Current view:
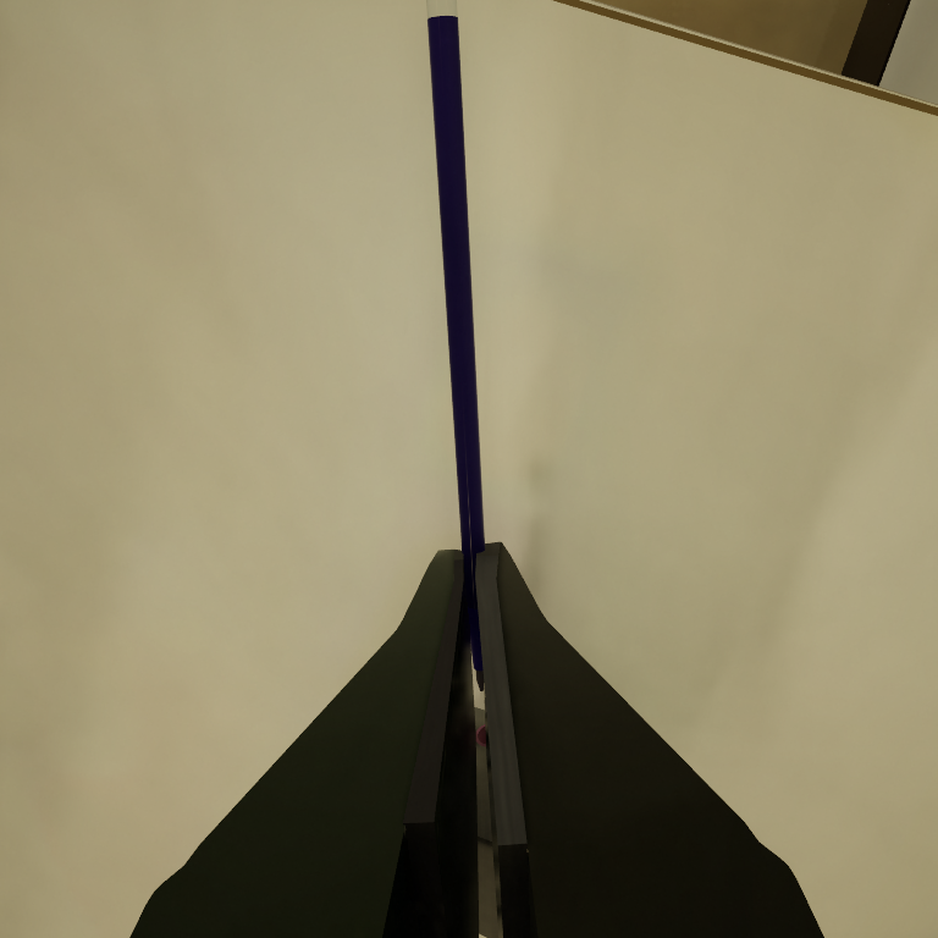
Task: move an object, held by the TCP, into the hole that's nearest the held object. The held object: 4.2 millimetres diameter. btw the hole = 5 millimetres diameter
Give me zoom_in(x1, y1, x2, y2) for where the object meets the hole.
zoom_in(360, 520, 590, 750)
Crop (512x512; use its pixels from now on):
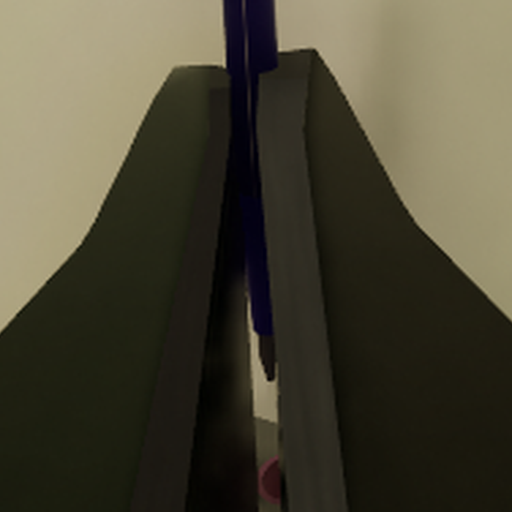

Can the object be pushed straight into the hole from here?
Not yet. Tilt the object's rear end 8 degrees left, pivoting on its leading end. Move the object 2.8 mm closer to the camera. Then guide it straight in.

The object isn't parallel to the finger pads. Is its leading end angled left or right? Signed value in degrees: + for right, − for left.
0

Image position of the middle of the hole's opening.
[290, 477]

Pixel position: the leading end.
[270, 379]

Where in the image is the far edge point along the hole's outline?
[285, 456]

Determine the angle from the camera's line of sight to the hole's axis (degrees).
46

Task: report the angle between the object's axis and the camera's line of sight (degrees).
50

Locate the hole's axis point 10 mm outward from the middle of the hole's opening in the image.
[268, 388]

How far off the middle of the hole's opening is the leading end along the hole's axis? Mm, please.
8.4 mm

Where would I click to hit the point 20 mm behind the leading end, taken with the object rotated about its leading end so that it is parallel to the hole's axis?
[223, 188]

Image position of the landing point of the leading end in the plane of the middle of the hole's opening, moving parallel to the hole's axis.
[289, 453]
